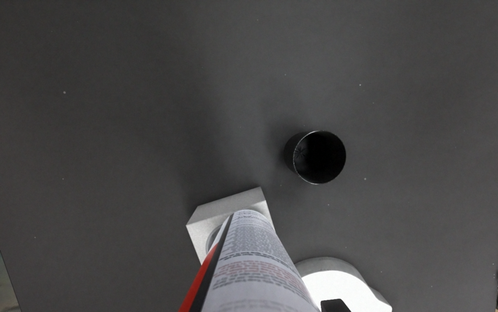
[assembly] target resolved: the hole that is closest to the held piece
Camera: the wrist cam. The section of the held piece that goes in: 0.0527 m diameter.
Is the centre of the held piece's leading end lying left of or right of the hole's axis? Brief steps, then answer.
Leading end at (246, 236), hole at (233, 247)
Gap along the axis ≈ 10.5 mm
Pushed straight in, it lands at (246, 230)
Its miss has a component of 12.3 px right
Scale that way ≈ 0.96 px/mm
Offset = 12.3 / 0.96 = 12.8 mm
=> right
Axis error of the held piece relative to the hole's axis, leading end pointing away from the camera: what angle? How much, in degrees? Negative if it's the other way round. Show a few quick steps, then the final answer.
Leading end at (246, 236)
50 mm back along its center line: (247, 263)
If it were straight, that would be at (249, 283)
The difference has a component of 18.4 px towards the camera
At about 1.35 px/mm, that's 18.4 / 1.35 = 13.6 mm
Its back end leans asin(13.6 / 50) = 16° that way, so its leading end points away from the camera
=> 16
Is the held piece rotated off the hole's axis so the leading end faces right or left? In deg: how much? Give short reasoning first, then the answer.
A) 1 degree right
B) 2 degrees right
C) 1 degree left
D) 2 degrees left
Leading end at (246, 236)
50 mm back along its center line: (247, 263)
If it were straight, that would be at (249, 283)
The difference has a component of 2.2 px left
At about 1.5 px/mm, that's 2.2 / 1.5 = 1.5 mm
Its back end leans asin(1.5 / 50) = 2° that way, so its leading end points right
=> B
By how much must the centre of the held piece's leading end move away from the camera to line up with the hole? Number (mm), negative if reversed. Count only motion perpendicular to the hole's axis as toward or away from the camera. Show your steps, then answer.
Leading end at (246, 236), hole at (233, 247)
Gap along the axis ≈ 10.5 mm
Pushed straight in, it lands at (246, 230)
Its miss has a component of 17.3 px towards the camera
Scale that way ≈ 0.89 px/mm
Offset = 17.3 / 0.89 = 19.4 mm
=> 19.4
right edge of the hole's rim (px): (259, 247)
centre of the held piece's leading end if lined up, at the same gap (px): (233, 255)
